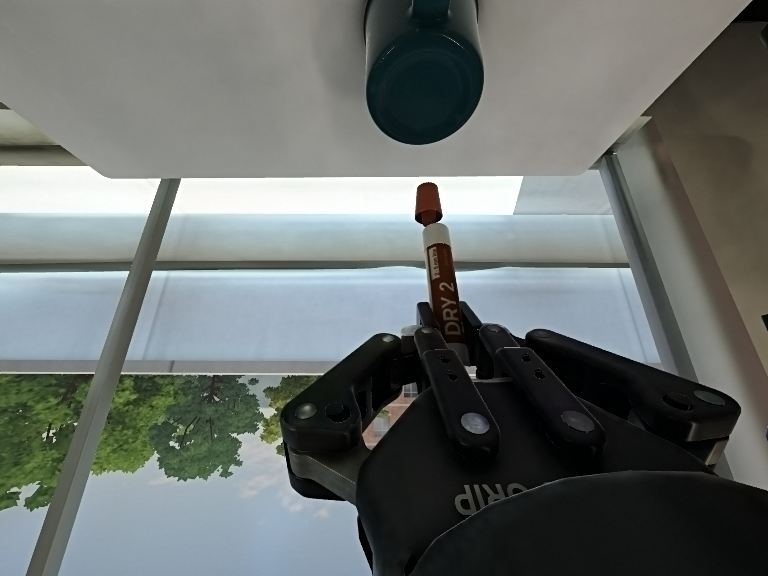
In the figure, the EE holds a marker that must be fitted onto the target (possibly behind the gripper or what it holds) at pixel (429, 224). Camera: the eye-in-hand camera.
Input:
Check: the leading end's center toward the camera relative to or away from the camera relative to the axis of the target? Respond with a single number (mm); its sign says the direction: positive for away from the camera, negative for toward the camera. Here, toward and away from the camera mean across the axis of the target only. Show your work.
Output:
Leading end at [435, 231], target at [429, 224]
Gap along the axis ≈ 4.7 mm
Pushed straight on, it lands at [434, 225]
Its miss has a component of 1.6 px away from the camera
Scale that way ≈ 0.79 px/mm
Offset = 1.6 / 0.79 = 2.0 mm
=> 2.0
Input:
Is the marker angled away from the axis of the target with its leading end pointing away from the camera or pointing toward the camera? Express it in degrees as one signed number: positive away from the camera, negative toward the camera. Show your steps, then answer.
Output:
Leading end at [435, 231]
50 mm back along its center line: [444, 297]
If it were straight, that would be at [439, 303]
The difference has a component of 4.3 px toward the camera
At about 0.47 px/mm, that's 4.3 / 0.47 = 9.1 mm
Its tail end leans asin(9.1 / 50) = 10° that way, so its leading end points away from the camera
=> 10
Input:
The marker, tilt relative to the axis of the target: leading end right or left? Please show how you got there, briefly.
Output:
Leading end at [435, 231]
50 mm back along its center line: [444, 297]
If it were straight, that would be at [439, 303]
The difference has a component of 4.5 px right
At about 1.72 px/mm, that's 4.5 / 1.72 = 2.6 mm
Its tail end leans asin(2.6 / 50) = 3° that way, so its leading end points left
=> left
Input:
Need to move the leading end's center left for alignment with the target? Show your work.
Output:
Leading end at [435, 231], target at [429, 224]
Gap along the axis ≈ 4.7 mm
Pushed straight on, it lands at [434, 225]
Its miss has a component of 5.6 px right
Scale that way ≈ 1.52 px/mm
Offset = 5.6 / 1.52 = 3.7 mm
=> yes
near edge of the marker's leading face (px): [434, 222]
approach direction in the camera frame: [0.00, -0.95, 0.32]
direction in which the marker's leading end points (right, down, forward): [-0.01, -0.87, 0.50]
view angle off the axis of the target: 59°
